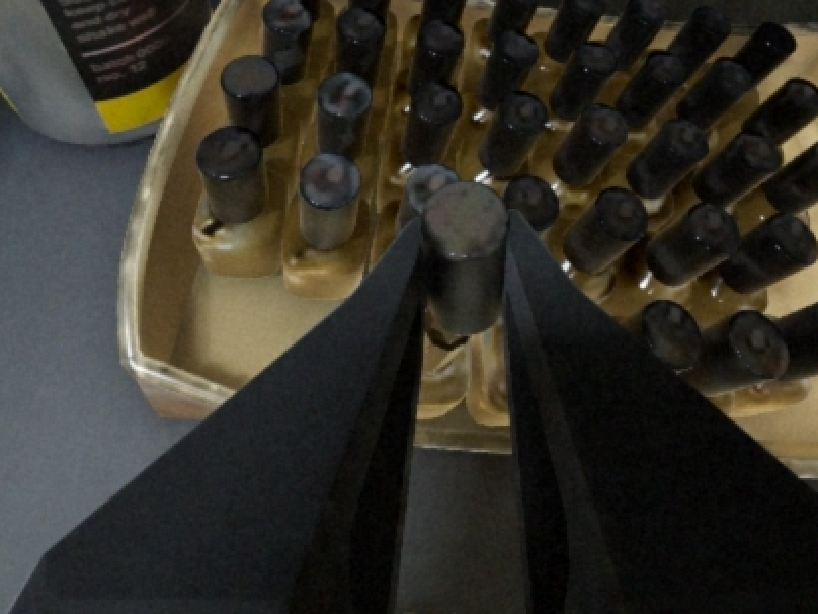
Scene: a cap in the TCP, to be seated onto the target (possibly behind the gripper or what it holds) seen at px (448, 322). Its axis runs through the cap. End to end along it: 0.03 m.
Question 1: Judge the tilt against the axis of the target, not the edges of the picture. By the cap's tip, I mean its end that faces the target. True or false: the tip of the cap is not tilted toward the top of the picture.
True
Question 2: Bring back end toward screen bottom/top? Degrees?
Toward screen bottom, 10°
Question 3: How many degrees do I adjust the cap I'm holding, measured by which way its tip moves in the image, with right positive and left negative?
-12°
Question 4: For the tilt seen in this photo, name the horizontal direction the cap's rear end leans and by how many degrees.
Left, 12°
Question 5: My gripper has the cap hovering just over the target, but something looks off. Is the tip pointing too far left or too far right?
Too far right.
